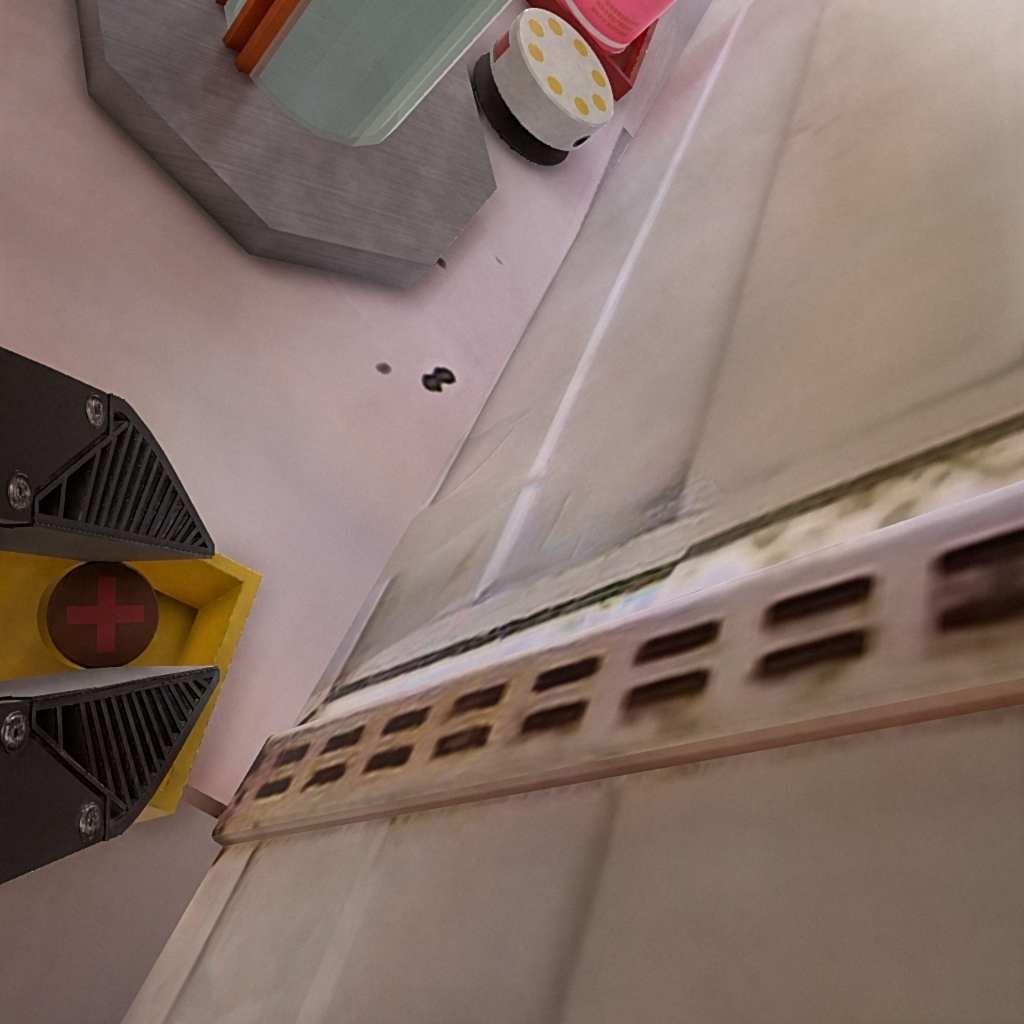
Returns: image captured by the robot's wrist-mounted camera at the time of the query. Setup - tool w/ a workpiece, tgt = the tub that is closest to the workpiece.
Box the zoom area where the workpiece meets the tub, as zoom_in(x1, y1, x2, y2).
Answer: zoom_in(0, 370, 530, 900)
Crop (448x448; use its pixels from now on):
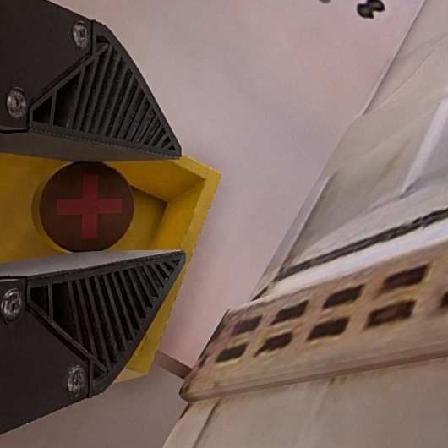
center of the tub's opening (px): (84, 222)
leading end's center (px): (79, 207)
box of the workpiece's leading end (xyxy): [30, 162, 124, 253]
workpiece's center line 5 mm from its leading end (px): (86, 206)
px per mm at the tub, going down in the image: 3.8
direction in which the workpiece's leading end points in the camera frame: [-0.69, 0.11, 0.71]
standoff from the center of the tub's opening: 4 mm
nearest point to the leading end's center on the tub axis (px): (89, 218)
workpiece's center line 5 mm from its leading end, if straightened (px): (86, 202)
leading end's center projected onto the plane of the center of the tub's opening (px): (73, 211)
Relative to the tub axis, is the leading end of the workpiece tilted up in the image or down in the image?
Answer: up
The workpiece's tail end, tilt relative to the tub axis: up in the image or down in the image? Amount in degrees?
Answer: down, 12°
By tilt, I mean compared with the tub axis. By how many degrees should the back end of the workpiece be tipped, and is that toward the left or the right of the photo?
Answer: 5°, toward the left.
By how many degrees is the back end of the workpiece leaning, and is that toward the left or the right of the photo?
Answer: 5°, toward the right.
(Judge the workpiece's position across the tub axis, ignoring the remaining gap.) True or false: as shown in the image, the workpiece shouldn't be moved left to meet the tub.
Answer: True
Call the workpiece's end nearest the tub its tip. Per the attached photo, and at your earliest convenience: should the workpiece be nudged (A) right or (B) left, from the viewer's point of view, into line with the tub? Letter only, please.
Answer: A
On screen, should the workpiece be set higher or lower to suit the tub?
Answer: lower
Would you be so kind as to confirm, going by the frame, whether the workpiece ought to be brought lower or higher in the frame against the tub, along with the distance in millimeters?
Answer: Lower, 2 mm
